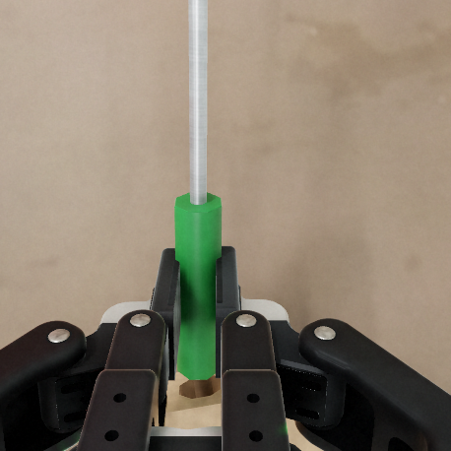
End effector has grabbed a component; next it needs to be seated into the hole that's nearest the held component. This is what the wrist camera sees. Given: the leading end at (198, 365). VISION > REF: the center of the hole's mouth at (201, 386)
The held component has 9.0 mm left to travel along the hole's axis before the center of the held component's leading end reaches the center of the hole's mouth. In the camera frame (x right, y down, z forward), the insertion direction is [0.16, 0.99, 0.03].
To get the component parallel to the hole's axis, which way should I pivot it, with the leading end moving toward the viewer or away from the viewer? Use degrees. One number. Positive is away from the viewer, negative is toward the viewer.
-18

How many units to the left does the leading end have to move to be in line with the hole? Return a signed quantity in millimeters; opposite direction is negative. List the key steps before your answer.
Leading end at (198, 365), hole at (201, 386)
Gap along the axis ≈ 9.0 mm
Pushed straight in, it lands at (202, 391)
Its miss has a component of 0.6 px to the right
Scale that way ≈ 2.98 px/mm
Offset = 0.6 / 2.98 = 0.2 mm
Final answer: 0.2

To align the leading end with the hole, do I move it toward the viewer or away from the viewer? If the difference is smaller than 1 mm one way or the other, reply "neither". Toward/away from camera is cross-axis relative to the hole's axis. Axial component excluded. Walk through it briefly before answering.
Leading end at (198, 365), hole at (201, 386)
Gap along the axis ≈ 9.0 mm
Pushed straight in, it lands at (202, 391)
Its miss has a component of 5.6 px toward the viewer
Scale that way ≈ 1.39 px/mm
Offset = 5.6 / 1.39 = 4.0 mm
Final answer: Away

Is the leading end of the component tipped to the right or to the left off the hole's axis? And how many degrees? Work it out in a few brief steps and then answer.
Leading end at (198, 365)
50 mm back along its center line: (198, 231)
If it were straight, that would be at (174, 218)
The difference has a component of 20.3 px to the right
At about 3.16 px/mm, that's 20.3 / 3.16 = 6.4 mm
Its back end leans asin(6.4 / 50) = 7° that way, so its leading end points to the left
Final answer: 7 degrees left
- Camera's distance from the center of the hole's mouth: 20.8 cm
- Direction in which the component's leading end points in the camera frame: [-0.01, 0.95, 0.32]
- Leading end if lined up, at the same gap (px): (197, 360)
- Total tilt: 19 degrees
